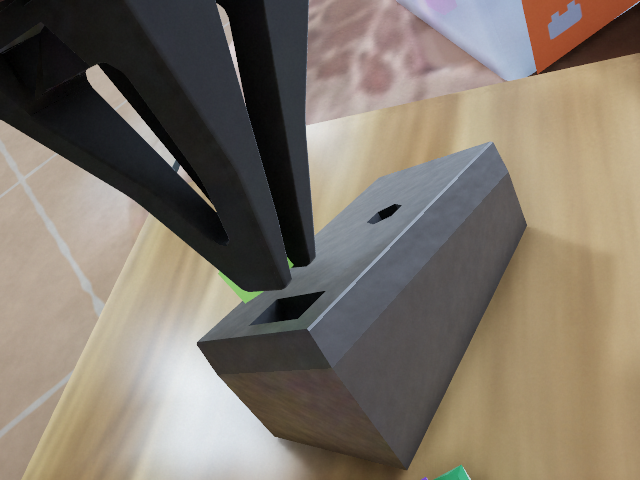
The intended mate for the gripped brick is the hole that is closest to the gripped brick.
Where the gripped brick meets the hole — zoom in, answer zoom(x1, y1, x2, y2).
zoom(210, 230, 350, 370)
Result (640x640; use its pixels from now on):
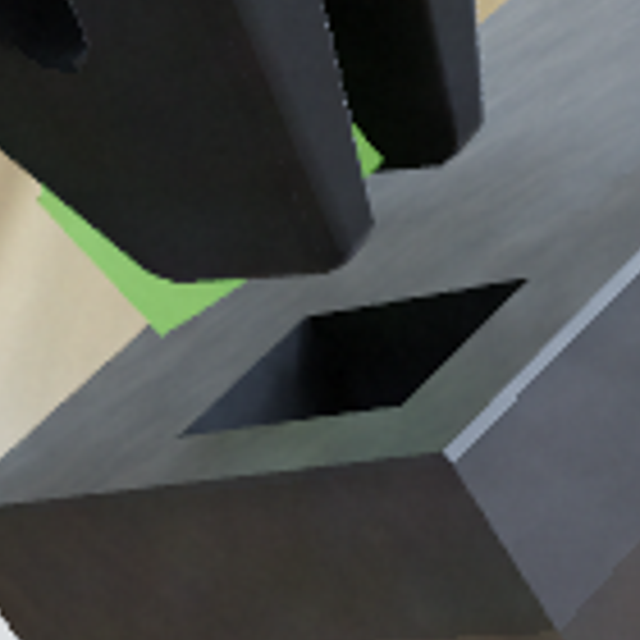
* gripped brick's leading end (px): (274, 244)
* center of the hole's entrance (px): (350, 358)
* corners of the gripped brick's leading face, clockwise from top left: (251, 243), (393, 149), (299, 246), (161, 336)
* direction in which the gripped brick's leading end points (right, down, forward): [0.67, 0.74, 0.10]
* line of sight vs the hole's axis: 73°
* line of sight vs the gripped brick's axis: 84°

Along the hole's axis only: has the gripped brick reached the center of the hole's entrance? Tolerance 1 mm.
no
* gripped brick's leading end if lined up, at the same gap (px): (282, 251)
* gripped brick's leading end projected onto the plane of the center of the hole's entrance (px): (341, 350)

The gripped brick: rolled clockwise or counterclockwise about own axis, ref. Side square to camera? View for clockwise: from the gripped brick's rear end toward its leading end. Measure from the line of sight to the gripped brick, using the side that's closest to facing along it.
counterclockwise

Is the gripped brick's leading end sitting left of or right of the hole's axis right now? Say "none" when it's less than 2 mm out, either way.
none

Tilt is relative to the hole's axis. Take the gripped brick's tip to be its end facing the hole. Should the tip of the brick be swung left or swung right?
It should be swung left.

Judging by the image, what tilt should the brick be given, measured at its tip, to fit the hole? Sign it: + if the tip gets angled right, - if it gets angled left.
-10°

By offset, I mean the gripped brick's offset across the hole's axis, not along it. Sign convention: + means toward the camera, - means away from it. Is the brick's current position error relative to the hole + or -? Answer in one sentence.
The error is -.

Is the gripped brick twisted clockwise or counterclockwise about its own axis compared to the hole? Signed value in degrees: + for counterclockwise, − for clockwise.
-1

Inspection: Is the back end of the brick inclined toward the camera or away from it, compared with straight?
The back end is inclined 9° away from the camera.

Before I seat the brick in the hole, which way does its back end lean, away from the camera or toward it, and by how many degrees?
Away from the camera, by 9 degrees.
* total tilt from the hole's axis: 14°
